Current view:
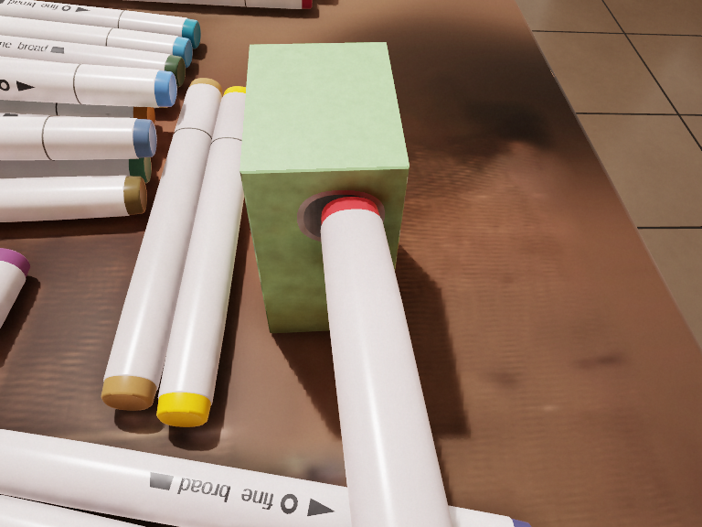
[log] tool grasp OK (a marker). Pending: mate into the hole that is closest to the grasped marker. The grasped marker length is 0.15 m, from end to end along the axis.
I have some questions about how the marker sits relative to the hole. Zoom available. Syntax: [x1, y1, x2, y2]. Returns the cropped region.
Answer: [170, 110, 480, 420]
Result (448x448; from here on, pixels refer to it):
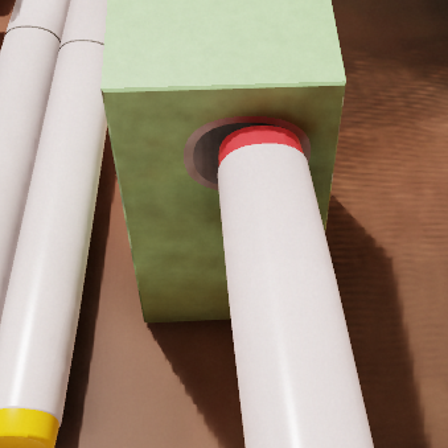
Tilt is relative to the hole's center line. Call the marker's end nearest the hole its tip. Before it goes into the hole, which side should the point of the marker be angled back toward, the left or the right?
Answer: It should be angled back toward the right.
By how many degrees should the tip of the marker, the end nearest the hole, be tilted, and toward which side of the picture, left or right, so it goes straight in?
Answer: 3° to the right
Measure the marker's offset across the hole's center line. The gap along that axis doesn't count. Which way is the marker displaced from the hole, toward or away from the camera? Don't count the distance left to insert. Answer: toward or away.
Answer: toward
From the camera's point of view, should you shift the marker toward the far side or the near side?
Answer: The far side
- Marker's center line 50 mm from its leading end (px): (302, 407)
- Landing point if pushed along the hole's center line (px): (258, 142)
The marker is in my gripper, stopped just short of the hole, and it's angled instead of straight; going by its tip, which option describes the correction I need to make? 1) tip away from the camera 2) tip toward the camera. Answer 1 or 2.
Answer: 2
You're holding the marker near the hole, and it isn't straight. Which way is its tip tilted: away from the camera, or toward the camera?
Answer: away
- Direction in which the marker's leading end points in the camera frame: [-0.12, -0.74, 0.66]
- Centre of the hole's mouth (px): (247, 156)
